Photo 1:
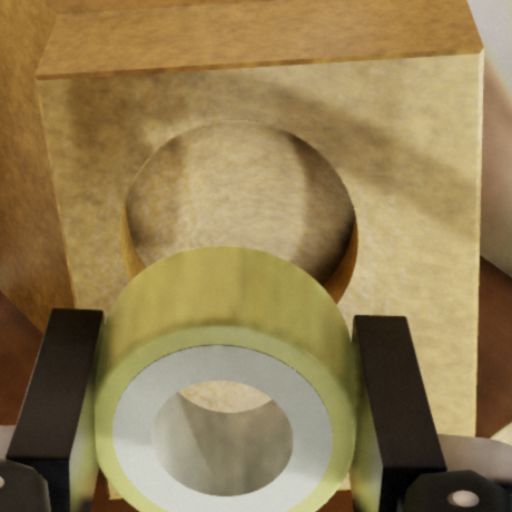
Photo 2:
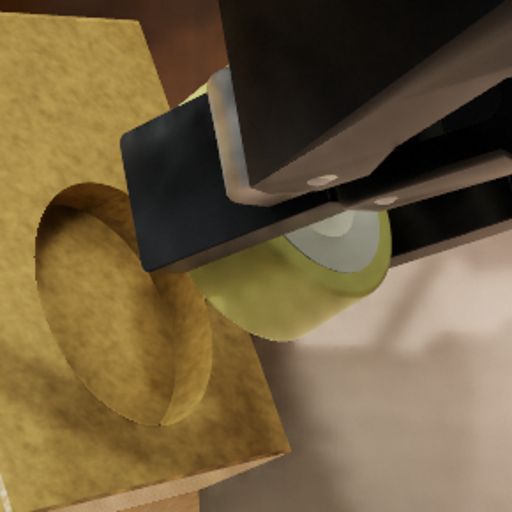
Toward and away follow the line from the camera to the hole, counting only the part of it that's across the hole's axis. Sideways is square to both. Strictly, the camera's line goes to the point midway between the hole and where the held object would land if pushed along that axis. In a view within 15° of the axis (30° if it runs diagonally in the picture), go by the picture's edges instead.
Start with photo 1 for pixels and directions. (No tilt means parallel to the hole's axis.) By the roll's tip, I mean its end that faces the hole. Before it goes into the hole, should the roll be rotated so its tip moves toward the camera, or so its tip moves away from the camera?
It should be rotated so its tip moves away from the camera.
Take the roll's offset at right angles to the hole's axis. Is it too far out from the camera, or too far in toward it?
Too far out from the camera, 3 mm.
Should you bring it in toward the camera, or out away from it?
In toward the camera
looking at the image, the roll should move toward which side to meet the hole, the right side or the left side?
the right side
